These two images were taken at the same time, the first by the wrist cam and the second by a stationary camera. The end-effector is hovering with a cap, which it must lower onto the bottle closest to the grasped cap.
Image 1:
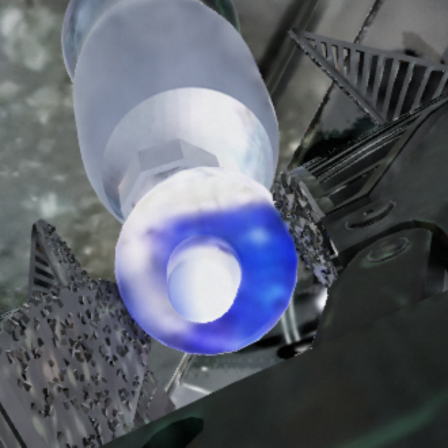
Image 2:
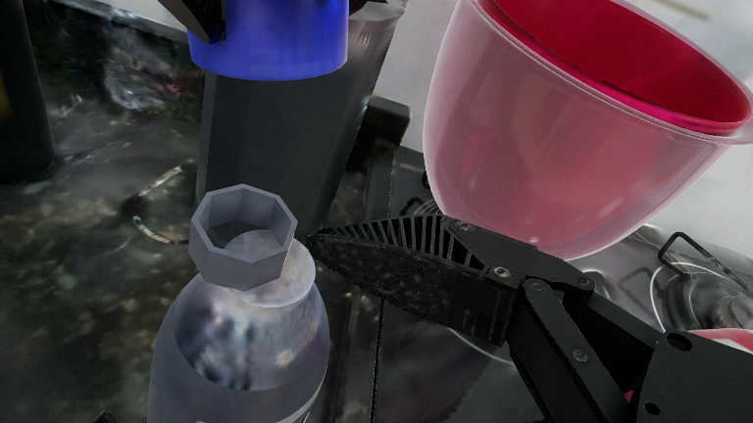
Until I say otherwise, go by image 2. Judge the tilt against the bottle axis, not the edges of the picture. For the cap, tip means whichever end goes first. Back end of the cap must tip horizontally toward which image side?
Right

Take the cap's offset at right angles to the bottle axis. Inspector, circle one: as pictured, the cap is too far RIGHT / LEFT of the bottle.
Left

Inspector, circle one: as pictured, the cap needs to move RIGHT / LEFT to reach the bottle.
Right

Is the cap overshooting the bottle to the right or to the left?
left

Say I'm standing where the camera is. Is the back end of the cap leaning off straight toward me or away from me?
Away

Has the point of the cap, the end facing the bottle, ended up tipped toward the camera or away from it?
Toward the camera

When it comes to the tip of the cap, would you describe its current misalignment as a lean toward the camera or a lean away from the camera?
Toward

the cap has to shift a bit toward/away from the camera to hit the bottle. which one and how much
toward, 9.9 mm

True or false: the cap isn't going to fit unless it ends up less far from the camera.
True
